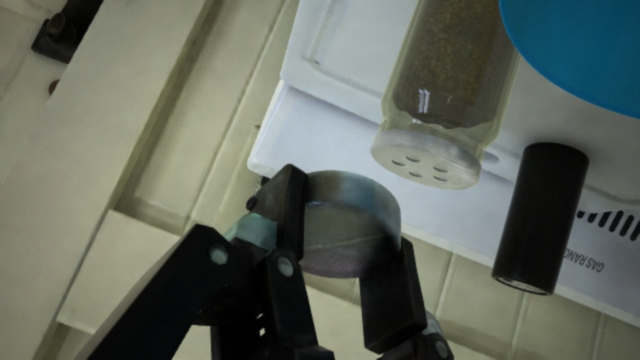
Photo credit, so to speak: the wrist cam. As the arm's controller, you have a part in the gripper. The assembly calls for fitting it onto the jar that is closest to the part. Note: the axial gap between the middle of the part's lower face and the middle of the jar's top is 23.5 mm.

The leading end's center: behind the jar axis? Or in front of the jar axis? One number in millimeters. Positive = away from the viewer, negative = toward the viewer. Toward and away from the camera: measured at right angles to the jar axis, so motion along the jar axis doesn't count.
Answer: 5

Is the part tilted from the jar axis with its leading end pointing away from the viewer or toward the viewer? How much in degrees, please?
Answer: 28° away

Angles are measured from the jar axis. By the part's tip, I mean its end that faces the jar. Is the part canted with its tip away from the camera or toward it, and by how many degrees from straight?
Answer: Tip away from the camera, 28°

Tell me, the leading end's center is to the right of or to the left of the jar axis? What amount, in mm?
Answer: 23 mm left

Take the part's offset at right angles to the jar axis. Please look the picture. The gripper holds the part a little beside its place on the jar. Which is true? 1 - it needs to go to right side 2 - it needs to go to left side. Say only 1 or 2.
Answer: 1
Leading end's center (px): (336, 212)
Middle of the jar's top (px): (421, 169)
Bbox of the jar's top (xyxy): [369, 144, 477, 190]
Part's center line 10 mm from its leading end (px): (334, 235)
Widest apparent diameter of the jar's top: 112 px
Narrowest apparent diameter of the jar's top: 35 px
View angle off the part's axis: 52°
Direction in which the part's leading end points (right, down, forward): [0.11, -0.74, 0.66]
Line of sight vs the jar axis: 72°
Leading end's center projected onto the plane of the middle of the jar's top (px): (358, 152)
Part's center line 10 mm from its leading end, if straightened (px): (327, 238)
